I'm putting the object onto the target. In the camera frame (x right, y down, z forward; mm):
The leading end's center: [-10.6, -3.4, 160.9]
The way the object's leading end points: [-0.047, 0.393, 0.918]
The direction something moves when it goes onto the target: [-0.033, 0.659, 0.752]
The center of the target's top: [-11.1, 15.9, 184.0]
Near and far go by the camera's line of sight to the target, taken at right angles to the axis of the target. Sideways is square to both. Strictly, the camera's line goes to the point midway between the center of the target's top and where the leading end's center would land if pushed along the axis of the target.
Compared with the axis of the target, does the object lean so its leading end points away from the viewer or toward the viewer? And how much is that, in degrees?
18° away
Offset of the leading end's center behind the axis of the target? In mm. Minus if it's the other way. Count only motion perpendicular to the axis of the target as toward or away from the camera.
-1
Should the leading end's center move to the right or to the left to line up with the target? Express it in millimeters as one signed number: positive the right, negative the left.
1
